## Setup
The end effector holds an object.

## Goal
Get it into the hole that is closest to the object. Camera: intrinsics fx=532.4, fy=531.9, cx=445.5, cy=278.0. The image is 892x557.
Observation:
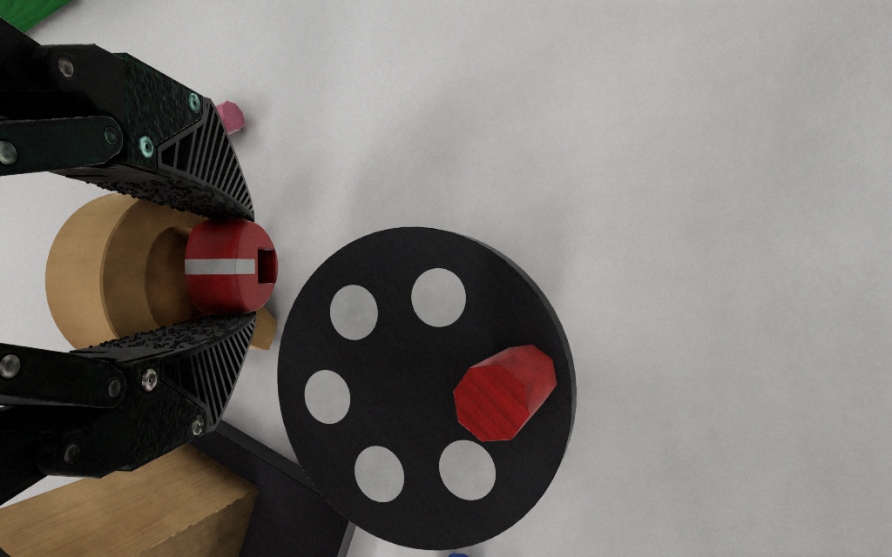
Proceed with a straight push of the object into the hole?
Not yet. Tilt the object's rear end 13.6 deg closer to the camera, pivoting on its leading end. Move the object 0.0048 m down in the image and 0.0029 m closer to the camera. Then slide it straight in.
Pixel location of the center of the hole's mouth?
(189, 280)
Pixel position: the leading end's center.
(209, 266)
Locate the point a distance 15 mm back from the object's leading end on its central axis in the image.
(249, 266)
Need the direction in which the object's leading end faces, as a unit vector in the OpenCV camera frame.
[-0.99, 0.00, 0.14]
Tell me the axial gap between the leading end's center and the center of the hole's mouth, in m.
0.0064 m
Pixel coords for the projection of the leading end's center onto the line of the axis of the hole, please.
(203, 280)
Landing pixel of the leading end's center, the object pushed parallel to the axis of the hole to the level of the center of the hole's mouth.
(195, 266)
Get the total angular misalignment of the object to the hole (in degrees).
13.6 deg
